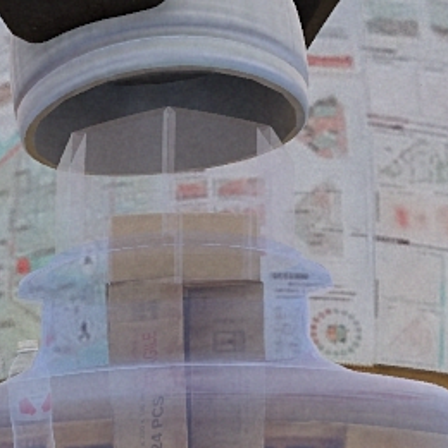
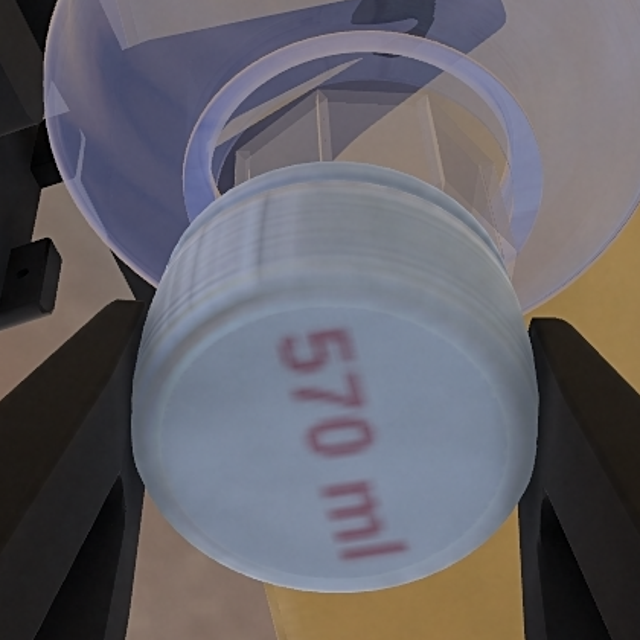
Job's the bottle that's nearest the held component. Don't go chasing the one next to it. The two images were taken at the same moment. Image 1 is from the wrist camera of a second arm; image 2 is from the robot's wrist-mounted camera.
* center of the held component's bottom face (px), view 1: (165, 130)
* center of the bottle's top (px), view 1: (174, 158)
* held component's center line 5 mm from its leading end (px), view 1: (161, 98)
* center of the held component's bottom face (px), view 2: (336, 312)
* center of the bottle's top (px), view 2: (370, 293)
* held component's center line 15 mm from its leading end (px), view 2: (333, 420)
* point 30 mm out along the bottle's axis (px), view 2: (396, 550)
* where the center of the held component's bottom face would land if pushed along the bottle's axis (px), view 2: (334, 294)
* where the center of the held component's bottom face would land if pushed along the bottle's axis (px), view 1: (164, 148)
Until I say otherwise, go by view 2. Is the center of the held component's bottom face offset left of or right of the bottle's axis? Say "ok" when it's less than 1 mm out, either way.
left
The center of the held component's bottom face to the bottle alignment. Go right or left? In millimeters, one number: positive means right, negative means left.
3.3
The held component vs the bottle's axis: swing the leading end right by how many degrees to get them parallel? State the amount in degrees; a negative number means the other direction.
-2.7
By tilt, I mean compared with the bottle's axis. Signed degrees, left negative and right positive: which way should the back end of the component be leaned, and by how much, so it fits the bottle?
+2.7°
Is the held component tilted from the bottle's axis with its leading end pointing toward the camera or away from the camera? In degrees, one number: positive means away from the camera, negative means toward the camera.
4.4
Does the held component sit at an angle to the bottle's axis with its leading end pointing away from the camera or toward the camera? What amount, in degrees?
away, 4.4 deg
